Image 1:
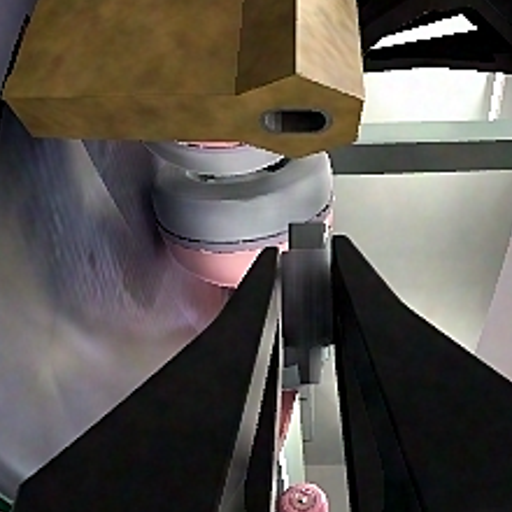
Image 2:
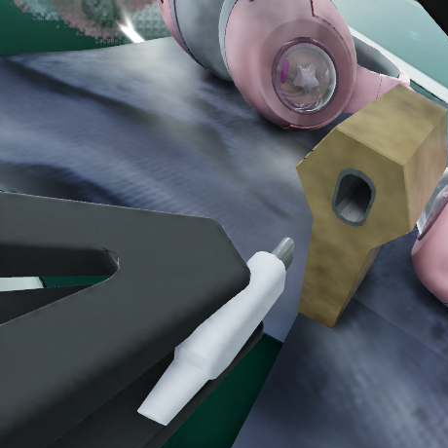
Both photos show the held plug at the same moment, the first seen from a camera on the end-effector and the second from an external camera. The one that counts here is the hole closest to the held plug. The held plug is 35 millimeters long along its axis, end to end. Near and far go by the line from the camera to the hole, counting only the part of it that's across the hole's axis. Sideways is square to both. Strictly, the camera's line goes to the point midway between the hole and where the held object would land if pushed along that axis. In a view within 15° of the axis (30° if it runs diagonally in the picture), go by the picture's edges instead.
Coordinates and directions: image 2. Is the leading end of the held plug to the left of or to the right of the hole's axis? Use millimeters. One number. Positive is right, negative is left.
-2.7

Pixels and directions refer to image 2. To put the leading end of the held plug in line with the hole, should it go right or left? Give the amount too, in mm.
2.7 mm right

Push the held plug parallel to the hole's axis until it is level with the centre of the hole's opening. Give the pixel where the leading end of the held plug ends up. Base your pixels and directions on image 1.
(306, 117)

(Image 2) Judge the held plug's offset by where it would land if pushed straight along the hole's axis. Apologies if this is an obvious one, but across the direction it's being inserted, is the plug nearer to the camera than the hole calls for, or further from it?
nearer

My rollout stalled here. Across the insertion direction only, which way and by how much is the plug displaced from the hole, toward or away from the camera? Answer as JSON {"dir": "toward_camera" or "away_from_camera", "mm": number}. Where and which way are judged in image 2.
{"dir": "toward_camera", "mm": 1.7}

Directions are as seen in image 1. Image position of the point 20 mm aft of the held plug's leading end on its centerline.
(308, 314)

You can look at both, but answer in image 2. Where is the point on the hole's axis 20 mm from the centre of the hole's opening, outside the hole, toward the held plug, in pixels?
(315, 241)

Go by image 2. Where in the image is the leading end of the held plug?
(288, 251)

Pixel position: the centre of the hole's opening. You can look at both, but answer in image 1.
(295, 121)

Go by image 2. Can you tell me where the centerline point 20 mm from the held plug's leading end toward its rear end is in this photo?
(225, 328)

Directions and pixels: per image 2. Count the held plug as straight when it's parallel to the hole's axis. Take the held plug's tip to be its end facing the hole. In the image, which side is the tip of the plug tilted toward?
Left

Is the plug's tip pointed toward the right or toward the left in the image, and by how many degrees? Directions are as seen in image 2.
Toward the left, 4°

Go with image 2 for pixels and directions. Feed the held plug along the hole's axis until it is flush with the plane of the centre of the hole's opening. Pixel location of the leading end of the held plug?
(348, 188)

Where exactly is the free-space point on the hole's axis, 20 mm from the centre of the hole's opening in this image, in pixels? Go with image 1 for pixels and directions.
(295, 194)

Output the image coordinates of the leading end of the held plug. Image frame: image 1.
(306, 224)

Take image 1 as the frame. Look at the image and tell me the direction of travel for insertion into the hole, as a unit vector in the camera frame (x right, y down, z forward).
[0.02, -0.82, 0.57]

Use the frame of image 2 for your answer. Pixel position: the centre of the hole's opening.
(352, 199)
